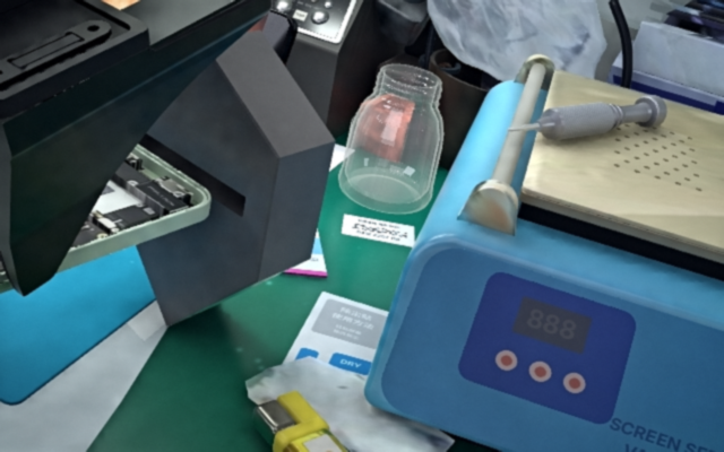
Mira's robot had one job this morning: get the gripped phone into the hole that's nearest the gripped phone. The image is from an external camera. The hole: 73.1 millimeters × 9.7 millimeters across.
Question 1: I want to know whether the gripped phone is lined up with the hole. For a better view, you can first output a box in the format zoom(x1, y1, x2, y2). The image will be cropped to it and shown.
zoom(60, 60, 260, 260)
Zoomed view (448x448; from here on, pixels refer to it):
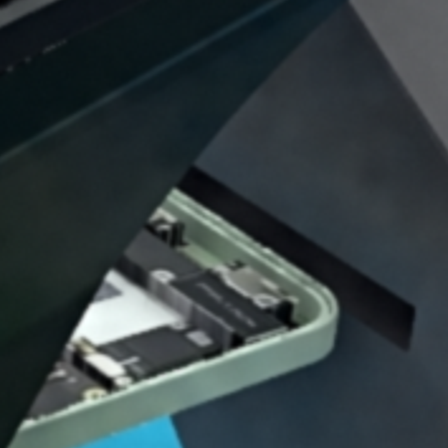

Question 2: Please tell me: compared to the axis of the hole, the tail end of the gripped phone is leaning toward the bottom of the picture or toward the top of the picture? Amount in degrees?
0 degrees

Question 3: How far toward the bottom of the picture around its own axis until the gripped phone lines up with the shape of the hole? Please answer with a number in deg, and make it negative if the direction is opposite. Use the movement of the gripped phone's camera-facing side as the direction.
-1

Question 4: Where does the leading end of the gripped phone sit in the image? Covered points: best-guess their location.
(233, 243)

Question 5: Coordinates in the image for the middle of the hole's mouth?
(279, 244)

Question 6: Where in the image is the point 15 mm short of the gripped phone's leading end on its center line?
(167, 262)

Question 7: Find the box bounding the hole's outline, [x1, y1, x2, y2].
[157, 144, 416, 353]

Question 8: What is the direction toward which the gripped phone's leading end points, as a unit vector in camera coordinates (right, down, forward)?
[0.61, -0.27, 0.74]

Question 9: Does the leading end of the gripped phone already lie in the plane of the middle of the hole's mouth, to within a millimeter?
No

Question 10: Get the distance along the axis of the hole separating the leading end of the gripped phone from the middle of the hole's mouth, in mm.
10.2

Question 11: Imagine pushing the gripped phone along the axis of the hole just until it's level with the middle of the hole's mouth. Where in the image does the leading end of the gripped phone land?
(276, 231)

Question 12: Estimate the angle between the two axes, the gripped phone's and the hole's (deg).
1
